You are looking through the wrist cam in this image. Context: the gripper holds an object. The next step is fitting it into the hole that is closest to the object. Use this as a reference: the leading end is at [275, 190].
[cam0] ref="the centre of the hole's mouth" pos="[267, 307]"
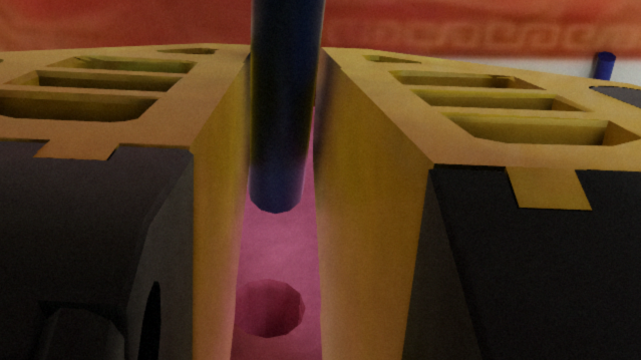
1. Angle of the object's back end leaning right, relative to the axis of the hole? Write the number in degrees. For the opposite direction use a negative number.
1

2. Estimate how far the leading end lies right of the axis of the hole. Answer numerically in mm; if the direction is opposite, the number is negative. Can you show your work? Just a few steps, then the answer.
Leading end at [275, 190], hole at [267, 307]
Gap along the axis ≈ 22.5 mm
Pushed straight in, it lands at [270, 309]
Its miss has a component of 3.3 px right
Scale that way ≈ 7.19 px/mm
Offset = 3.3 / 7.19 = 0.5 mm
So: 0.5

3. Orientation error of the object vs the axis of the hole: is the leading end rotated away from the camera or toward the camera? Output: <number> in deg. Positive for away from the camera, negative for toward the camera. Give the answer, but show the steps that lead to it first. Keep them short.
If it were straight, the object would be seen about 47° from end-on
It's seen about 29° from end-on
Its back end leans 47 - 29 = 18° toward the camera, so its leading end points away from the camera
So: 18
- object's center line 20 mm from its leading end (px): [281, 101]
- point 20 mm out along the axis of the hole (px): [271, 203]
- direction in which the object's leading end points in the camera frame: [-0.03, 0.55, 0.83]
